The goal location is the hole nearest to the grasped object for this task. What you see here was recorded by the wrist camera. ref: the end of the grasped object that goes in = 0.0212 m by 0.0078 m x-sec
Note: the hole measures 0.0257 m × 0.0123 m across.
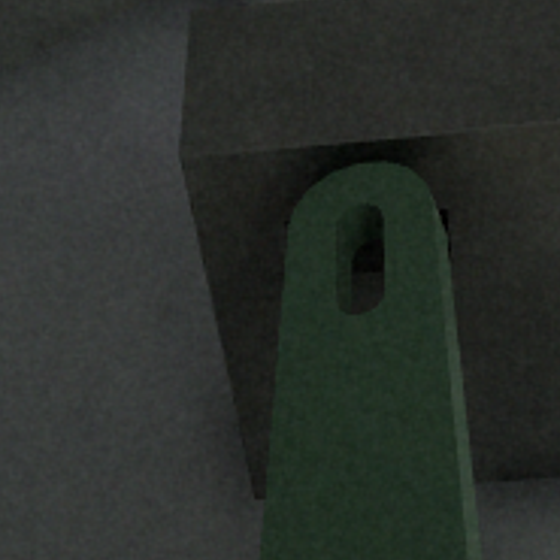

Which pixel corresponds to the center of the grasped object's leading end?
(367, 181)

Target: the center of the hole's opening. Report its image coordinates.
(365, 244)

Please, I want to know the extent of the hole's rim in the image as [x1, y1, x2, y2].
[276, 207, 452, 280]

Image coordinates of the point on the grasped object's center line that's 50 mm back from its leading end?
(368, 469)

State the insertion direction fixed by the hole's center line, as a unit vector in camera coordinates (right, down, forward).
[-0.02, -0.70, 0.71]

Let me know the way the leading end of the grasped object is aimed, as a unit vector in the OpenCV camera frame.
[0.00, -0.76, 0.65]

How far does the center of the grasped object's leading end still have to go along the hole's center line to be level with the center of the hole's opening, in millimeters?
2.3 mm

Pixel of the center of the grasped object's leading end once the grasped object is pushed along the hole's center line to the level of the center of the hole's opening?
(366, 170)

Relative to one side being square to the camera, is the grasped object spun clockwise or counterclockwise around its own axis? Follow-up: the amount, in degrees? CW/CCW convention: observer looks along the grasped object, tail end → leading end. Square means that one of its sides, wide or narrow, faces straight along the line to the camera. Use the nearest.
counterclockwise, 16°

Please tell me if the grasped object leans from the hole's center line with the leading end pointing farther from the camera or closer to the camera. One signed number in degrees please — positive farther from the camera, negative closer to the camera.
-5

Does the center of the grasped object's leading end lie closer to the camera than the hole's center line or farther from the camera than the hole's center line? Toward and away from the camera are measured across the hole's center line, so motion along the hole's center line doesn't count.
closer

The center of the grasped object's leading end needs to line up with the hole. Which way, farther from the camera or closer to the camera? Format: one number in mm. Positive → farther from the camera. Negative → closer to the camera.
14.7

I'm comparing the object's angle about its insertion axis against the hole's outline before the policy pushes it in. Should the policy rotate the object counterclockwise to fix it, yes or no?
No.

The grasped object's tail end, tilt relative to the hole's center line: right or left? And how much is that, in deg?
left, 2°

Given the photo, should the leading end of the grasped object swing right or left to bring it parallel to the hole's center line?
left

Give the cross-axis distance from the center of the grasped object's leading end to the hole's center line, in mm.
14.7 mm
